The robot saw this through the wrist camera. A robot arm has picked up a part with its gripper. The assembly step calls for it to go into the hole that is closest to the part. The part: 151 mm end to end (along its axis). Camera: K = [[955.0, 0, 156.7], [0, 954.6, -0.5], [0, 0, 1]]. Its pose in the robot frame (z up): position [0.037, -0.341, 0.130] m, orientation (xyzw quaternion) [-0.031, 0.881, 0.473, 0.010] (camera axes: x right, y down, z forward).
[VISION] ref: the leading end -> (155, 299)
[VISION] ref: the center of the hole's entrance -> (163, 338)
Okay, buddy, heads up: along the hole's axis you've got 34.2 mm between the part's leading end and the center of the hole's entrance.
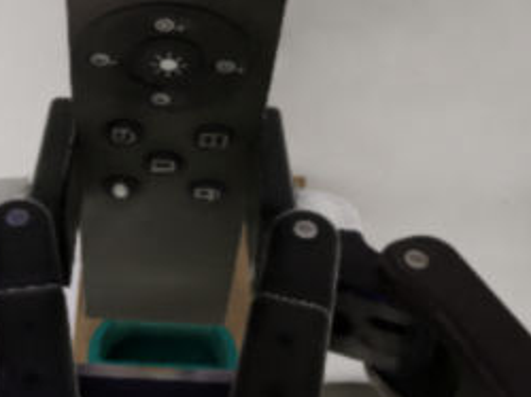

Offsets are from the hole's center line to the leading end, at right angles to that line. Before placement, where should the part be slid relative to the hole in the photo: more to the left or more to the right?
It should be slid more to the right.
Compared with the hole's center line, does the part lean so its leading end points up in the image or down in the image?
Down
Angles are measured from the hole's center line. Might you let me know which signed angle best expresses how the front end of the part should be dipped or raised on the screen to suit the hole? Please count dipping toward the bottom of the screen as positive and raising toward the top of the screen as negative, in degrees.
-9°
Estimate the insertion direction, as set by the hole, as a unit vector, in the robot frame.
[-0.03, 1.00, 0.00]
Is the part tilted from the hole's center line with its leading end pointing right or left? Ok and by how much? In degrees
1° left
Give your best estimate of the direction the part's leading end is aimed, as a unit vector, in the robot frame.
[-0.02, 0.99, 0.16]
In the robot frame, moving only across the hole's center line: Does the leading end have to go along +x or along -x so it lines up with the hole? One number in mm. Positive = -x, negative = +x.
3.0
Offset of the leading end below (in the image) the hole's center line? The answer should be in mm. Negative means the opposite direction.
-1.8
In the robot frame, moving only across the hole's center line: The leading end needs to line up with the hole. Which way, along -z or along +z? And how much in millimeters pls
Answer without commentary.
1.7 mm +z
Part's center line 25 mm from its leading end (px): (158, 255)
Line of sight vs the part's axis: 25°
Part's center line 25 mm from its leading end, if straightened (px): (157, 270)
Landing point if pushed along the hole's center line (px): (154, 332)
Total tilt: 9°
